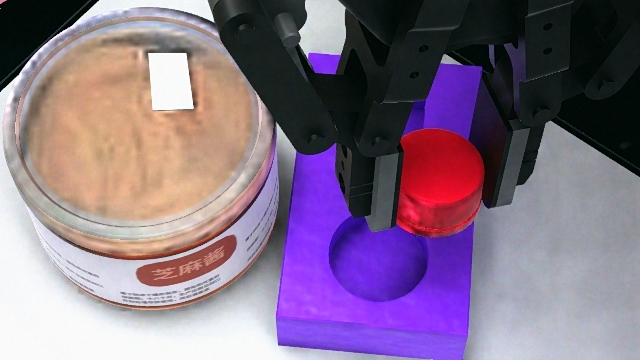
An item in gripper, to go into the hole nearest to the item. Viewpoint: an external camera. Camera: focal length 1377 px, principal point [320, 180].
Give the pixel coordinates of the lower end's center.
[431, 196]
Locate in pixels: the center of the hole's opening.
[378, 254]
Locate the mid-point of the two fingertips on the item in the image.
[432, 181]
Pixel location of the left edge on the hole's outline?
[327, 248]
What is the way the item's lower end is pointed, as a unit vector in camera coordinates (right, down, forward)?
[-0.03, 0.63, 0.77]
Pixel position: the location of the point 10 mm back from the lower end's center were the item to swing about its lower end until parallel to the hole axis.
[433, 180]
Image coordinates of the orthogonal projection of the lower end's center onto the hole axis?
[382, 201]
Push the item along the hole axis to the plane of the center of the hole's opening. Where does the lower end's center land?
[423, 250]
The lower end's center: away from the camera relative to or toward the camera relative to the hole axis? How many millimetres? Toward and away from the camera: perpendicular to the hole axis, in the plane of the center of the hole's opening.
Away, 3.3 mm
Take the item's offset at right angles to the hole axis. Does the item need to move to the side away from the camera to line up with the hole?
No
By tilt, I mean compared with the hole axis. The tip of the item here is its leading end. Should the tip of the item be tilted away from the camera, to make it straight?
Yes
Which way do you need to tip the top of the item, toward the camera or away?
toward
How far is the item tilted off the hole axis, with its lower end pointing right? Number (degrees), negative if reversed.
-1
